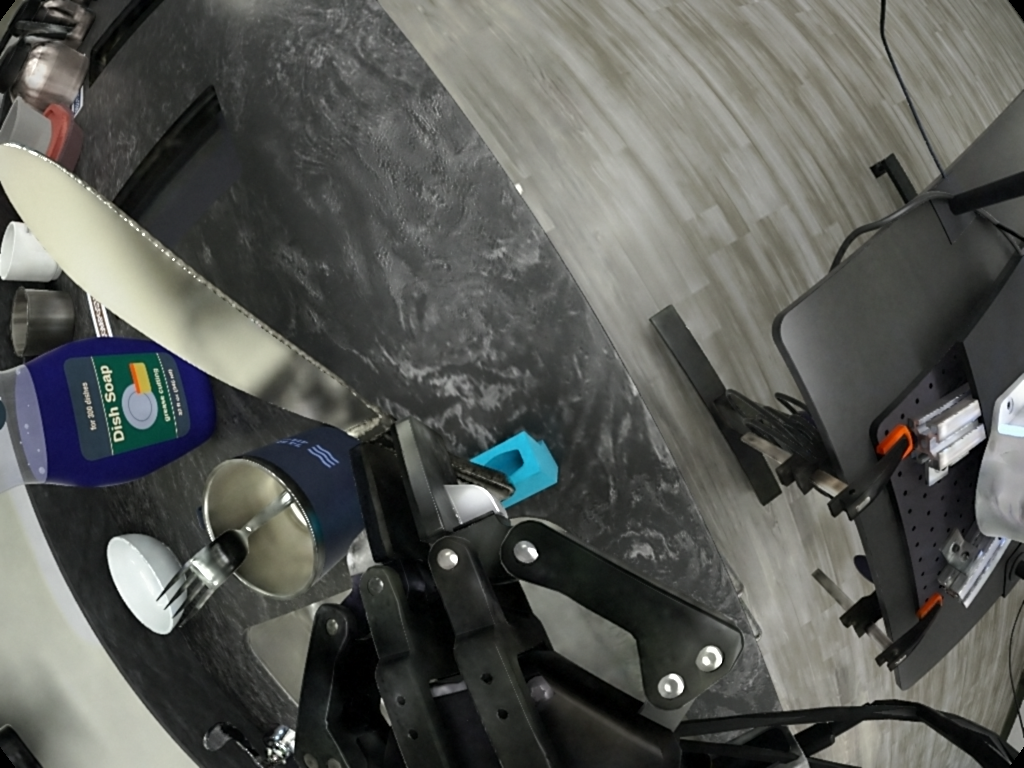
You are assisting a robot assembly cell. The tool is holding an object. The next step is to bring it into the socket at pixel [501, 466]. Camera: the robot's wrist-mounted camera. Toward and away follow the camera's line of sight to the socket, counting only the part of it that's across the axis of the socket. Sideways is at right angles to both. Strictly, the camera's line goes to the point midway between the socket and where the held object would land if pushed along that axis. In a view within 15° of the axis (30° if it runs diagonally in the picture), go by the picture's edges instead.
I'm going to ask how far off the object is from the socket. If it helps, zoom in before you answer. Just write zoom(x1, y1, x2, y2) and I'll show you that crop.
zoom(400, 430, 570, 600)
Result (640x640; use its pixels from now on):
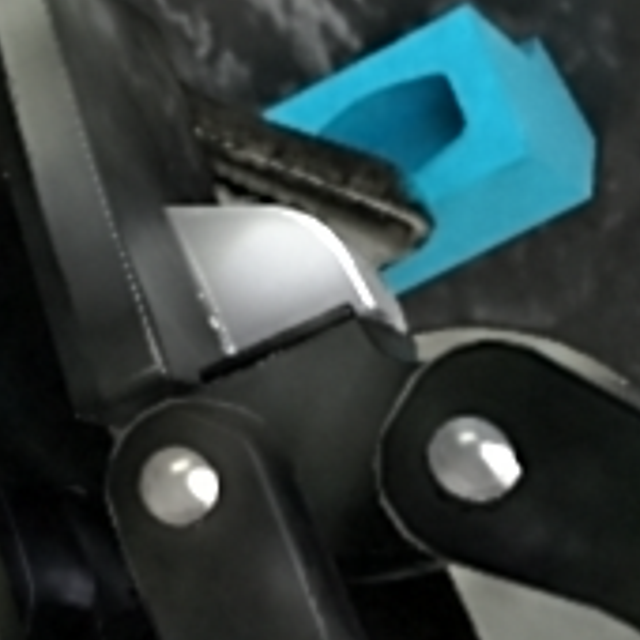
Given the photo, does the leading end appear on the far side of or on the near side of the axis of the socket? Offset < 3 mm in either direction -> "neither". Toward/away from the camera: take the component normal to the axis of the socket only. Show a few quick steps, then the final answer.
Leading end at [390, 243], socket at [381, 139]
Gap along the axis ≈ 12.2 mm
Pushed straight in, it lands at [425, 260]
Its miss has a component of 96.6 px to the near side
Scale that way ≈ 6.08 px/mm
Offset = 96.6 / 6.08 = 15.9 mm
So: Near side
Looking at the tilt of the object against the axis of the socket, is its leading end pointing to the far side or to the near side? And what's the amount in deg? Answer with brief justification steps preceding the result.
If it were straight, the object would be seen about 27° from end-on
It's seen about 23° from end-on
Its tail end leans 27 - 23 = 4° to the near side, so its leading end points to the far side
So: Far side, 4°
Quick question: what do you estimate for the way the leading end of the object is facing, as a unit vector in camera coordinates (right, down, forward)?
[0.33, 0.40, 0.86]
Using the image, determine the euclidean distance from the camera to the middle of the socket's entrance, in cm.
24.4 cm
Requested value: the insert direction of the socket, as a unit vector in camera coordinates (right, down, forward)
[0.39, 0.42, 0.82]
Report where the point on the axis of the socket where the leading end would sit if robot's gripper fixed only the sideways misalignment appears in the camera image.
[346, 117]
